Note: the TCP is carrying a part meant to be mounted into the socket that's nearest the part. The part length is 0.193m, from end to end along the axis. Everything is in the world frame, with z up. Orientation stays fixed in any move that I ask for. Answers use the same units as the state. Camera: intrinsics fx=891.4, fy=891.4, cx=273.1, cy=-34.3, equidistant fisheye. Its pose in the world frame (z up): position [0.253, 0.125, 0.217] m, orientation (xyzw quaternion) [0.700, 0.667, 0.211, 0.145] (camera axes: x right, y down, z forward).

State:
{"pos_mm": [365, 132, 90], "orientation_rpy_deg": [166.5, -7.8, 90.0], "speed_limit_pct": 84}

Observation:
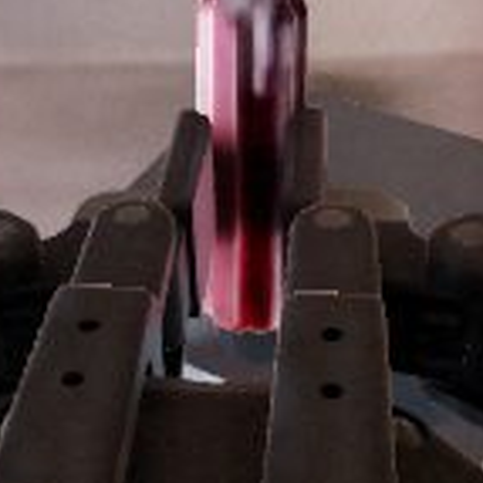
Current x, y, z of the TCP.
[365, 132, 90]
